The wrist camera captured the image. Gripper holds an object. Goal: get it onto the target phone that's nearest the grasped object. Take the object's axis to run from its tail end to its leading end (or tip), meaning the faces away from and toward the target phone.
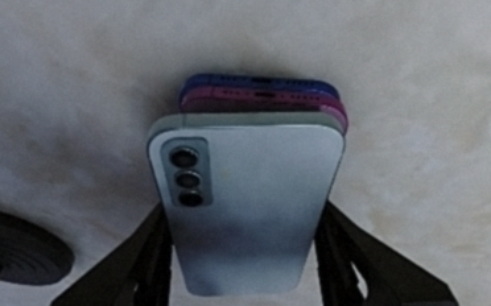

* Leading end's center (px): (243, 226)
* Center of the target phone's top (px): (255, 208)
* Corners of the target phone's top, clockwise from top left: (173, 94), (356, 106), (300, 269), (203, 261)
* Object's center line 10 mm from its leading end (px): (244, 243)
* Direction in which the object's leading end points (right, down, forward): [-0.05, -0.77, 0.64]
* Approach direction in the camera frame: [0.09, -0.77, 0.63]
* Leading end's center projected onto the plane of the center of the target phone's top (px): (246, 199)
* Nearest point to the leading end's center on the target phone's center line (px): (253, 235)
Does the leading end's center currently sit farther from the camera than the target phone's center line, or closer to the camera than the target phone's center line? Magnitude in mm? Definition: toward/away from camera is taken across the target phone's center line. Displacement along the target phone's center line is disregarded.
Closer, 7.8 mm
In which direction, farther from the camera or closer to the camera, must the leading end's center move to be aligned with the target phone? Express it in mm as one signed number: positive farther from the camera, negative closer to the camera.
+7.8
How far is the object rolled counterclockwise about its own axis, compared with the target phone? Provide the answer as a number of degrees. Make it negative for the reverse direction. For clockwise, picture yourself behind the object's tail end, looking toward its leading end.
0
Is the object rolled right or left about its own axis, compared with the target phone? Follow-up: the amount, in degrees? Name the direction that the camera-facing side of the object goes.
0°
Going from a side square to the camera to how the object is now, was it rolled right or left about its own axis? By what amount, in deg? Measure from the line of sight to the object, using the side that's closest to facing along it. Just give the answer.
Right, 3°
